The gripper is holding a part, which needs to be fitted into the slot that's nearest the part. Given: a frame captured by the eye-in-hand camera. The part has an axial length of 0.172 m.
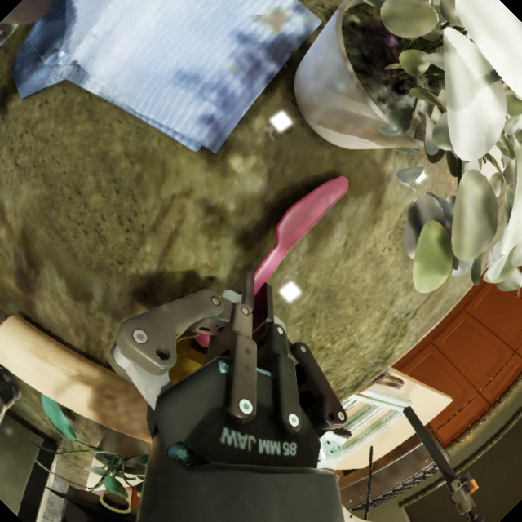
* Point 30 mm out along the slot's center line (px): [220, 321]

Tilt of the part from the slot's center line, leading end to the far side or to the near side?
Near side

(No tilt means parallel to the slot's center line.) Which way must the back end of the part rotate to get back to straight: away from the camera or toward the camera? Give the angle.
Toward the camera, 13°
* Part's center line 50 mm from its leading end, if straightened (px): [238, 298]
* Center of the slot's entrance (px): [199, 347]

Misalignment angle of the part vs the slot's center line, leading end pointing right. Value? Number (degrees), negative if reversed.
0
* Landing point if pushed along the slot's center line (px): [199, 347]
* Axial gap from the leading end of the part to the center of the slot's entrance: 2.3 mm
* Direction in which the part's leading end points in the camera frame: [-0.63, 0.77, -0.02]
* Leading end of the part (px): [201, 345]
